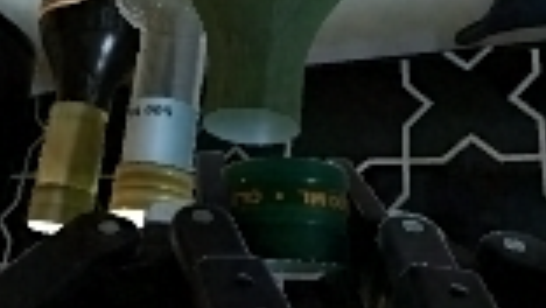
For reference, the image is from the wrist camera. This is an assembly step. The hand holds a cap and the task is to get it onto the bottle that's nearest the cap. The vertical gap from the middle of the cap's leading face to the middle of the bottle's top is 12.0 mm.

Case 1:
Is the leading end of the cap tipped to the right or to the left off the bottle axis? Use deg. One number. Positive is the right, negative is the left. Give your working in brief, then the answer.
Leading end at [282, 171]
20 mm back along its center line: [282, 253]
If it were straight, that would be at [277, 252]
The difference has a component of 5.6 px to the right
At about 4.28 px/mm, that's 5.6 / 4.28 = 1.3 mm
Its rear end leans asin(1.3 / 20) = 4° that way, so its leading end points to the left
Final answer: -4
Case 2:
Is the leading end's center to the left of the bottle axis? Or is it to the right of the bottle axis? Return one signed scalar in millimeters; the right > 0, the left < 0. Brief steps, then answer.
Leading end at [282, 171], bottle at [250, 127]
Gap along the axis ≈ 12.0 mm
Pushed straight on, it lands at [285, 126]
Its miss has a component of 35.2 px to the right
Scale that way ≈ 3.96 px/mm
Offset = 35.2 / 3.96 = 8.9 mm
Final answer: 8.9
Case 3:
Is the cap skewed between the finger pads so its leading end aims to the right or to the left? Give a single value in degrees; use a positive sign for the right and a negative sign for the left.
0
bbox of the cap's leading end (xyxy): [219, 155, 347, 185]
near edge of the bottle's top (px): [250, 107]
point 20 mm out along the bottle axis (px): [243, 202]
